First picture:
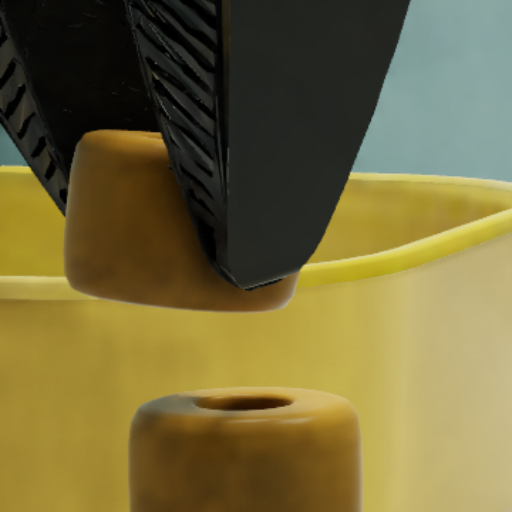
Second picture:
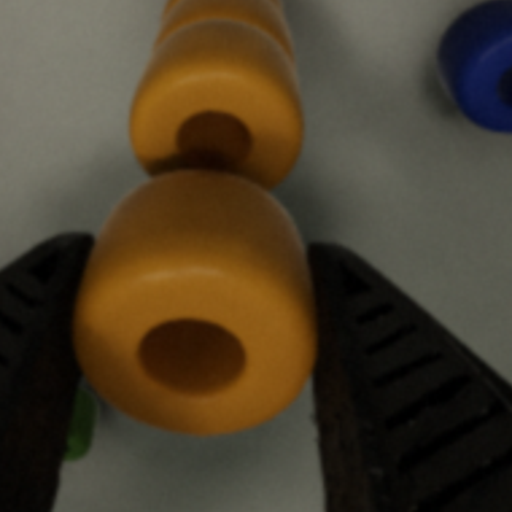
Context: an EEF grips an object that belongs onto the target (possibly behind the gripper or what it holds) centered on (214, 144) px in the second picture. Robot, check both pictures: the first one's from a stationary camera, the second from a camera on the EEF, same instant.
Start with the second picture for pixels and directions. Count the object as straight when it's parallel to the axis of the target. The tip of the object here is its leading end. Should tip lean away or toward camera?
toward
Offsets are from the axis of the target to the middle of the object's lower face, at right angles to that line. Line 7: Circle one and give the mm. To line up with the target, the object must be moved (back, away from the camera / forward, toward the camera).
Forward, toward the camera, 8.2 mm
